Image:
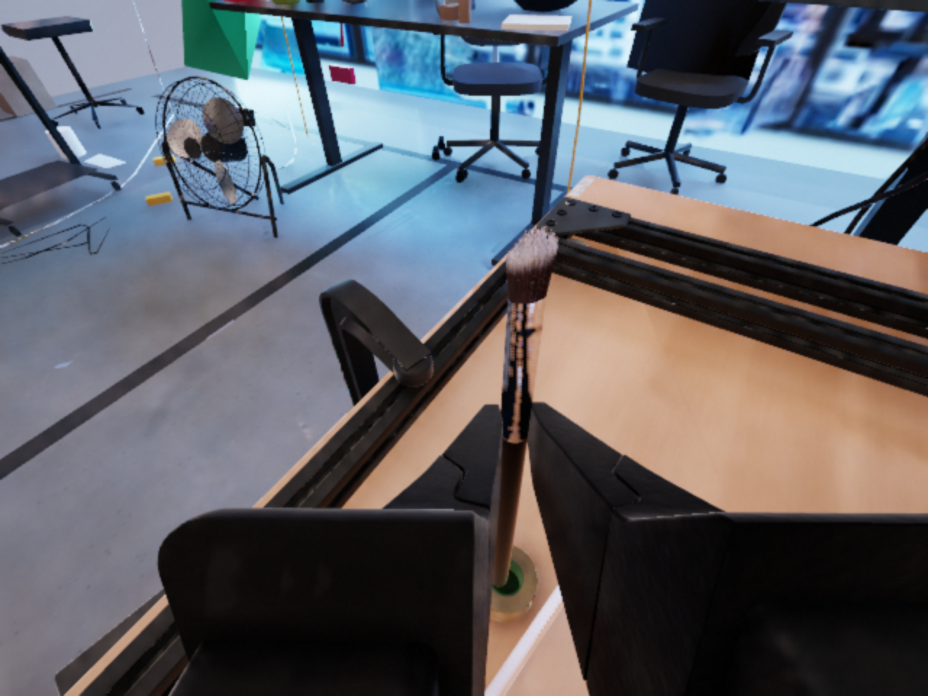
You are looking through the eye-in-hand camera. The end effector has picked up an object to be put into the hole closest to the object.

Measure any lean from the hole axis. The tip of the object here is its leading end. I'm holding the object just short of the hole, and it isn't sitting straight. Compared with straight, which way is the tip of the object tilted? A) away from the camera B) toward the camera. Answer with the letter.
B
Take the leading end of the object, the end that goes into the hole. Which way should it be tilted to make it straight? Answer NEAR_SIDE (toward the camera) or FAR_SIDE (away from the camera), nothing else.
FAR_SIDE
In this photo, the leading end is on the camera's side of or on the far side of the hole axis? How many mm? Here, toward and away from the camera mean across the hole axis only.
Camera's side, 2.0 mm
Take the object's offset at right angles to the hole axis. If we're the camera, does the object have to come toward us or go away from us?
away from us
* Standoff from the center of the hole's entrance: 1.8 mm
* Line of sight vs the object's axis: 24.1°
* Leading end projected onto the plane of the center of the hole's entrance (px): (498, 580)
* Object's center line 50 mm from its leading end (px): (506, 505)
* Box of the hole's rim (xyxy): [490, 560, 521, 594]
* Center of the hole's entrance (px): (505, 576)
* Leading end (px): (498, 579)
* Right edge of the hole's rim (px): (521, 580)
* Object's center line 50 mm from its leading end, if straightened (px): (505, 528)
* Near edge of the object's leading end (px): (497, 588)
